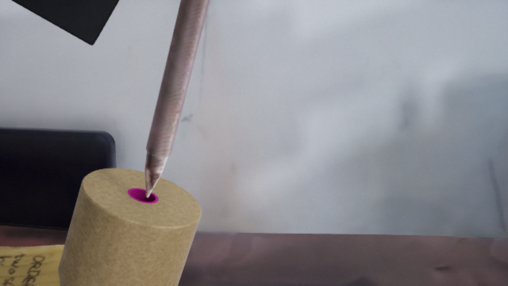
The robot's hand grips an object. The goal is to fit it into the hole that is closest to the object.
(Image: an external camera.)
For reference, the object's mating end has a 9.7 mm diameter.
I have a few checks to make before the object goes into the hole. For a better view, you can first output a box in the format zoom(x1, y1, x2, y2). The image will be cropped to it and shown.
zoom(70, 100, 210, 240)
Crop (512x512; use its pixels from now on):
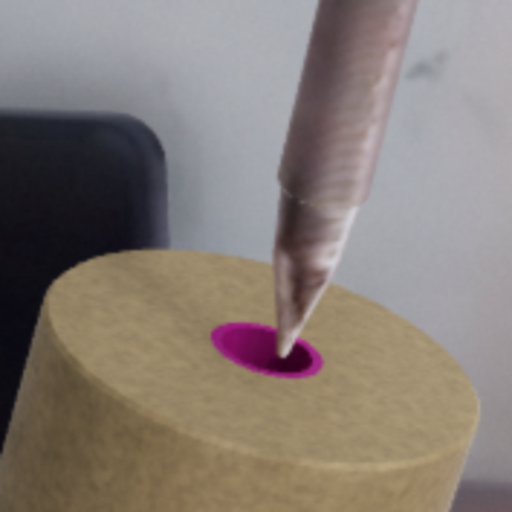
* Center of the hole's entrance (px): (267, 349)
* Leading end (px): (281, 354)
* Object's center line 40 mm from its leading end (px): (364, 17)
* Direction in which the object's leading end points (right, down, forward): [-0.27, 0.88, 0.40]
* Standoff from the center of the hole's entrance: 3.4 mm
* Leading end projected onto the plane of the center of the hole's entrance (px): (273, 382)
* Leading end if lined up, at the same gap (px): (275, 322)
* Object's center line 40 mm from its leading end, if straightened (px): (387, 10)

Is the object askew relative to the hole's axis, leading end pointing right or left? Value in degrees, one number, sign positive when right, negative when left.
2.8

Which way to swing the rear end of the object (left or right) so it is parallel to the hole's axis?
Right

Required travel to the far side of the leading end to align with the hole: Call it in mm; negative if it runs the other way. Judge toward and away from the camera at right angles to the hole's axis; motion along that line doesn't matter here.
7.8

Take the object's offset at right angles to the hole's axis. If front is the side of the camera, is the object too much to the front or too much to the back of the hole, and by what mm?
Too much to the front, 7.8 mm.

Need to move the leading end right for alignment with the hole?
No

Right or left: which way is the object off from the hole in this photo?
It's off to the right.

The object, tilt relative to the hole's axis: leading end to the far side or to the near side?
Far side

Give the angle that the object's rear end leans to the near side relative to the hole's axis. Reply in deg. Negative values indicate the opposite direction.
5.7
